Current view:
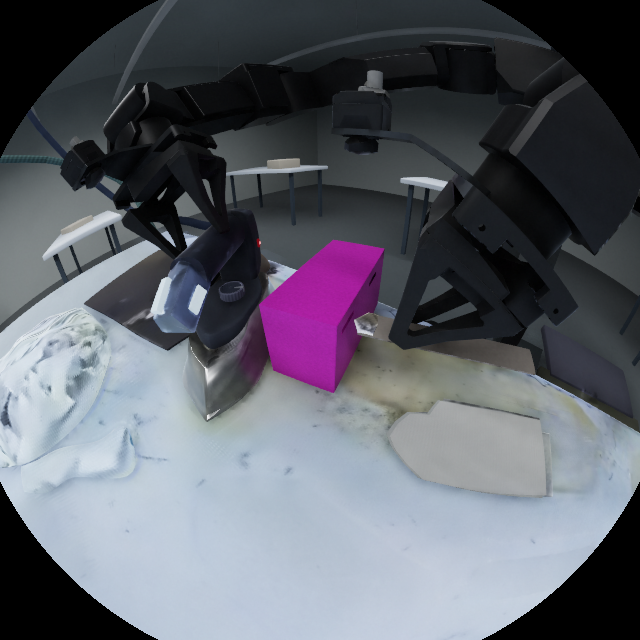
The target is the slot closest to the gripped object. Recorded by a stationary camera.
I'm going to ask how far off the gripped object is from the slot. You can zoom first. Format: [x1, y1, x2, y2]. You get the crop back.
[310, 240, 470, 400]
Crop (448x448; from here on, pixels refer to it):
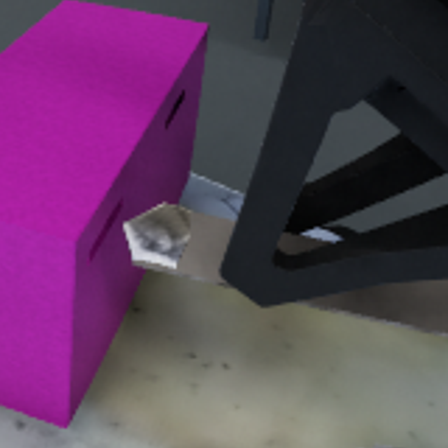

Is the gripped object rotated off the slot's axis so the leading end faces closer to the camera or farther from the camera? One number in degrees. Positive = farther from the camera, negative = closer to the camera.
2

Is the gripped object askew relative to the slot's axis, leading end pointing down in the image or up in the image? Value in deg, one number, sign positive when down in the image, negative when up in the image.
2

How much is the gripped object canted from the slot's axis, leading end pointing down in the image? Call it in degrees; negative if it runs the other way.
2

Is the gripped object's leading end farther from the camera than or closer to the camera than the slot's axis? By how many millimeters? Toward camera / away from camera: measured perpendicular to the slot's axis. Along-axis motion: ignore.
Unclear from this view: probably between 8 mm closer and 6 mm farther. I'd look again from closer, or from another side.

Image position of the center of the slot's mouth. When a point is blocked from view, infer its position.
[106, 228]

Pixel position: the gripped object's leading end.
[123, 226]

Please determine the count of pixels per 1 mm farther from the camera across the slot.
0.9

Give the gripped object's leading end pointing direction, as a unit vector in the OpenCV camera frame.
[-0.90, -0.21, 0.38]

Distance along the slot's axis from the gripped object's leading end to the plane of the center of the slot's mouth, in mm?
6 mm

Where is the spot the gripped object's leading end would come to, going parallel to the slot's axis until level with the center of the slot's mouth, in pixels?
[103, 221]

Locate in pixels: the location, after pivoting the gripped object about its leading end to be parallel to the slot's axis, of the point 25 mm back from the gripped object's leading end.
[216, 251]
